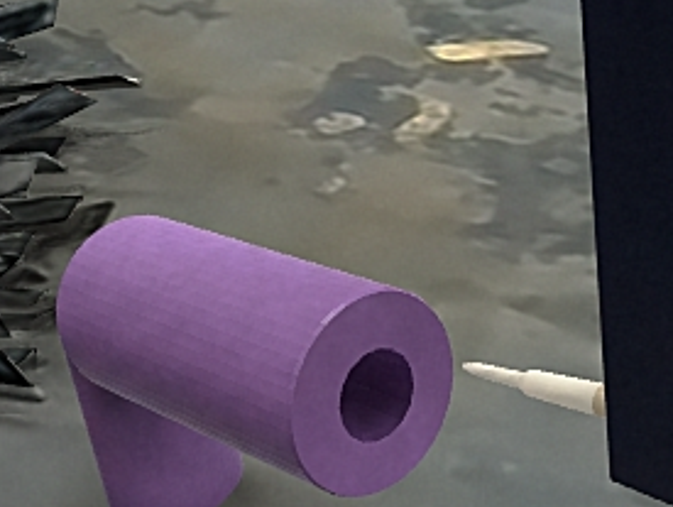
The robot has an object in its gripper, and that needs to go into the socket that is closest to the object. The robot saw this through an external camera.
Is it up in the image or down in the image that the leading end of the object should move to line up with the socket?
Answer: Down

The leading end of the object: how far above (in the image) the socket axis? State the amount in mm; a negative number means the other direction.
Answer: 7.0

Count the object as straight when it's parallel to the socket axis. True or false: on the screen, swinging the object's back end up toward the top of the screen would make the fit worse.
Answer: True

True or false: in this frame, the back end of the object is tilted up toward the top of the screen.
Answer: True

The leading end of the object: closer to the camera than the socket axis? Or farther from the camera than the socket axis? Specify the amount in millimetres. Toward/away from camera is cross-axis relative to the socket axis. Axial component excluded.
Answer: Farther, 6.2 mm

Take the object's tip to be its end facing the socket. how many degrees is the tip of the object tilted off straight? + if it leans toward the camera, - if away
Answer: +5°

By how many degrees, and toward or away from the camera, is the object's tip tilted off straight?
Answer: 5 degrees, toward the camera.

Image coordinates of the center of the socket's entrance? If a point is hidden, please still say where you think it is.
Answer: (377, 395)

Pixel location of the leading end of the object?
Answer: (463, 366)

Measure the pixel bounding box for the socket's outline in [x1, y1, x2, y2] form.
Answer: [340, 348, 413, 442]

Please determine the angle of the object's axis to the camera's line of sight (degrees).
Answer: 54°

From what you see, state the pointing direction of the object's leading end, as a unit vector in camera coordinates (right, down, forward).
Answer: [-0.84, -0.23, 0.50]

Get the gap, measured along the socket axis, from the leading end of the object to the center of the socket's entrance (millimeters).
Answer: 6.0 mm

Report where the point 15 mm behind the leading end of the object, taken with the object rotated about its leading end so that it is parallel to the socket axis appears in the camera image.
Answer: (556, 397)

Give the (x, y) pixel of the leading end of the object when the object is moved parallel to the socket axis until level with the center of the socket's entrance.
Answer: (429, 354)
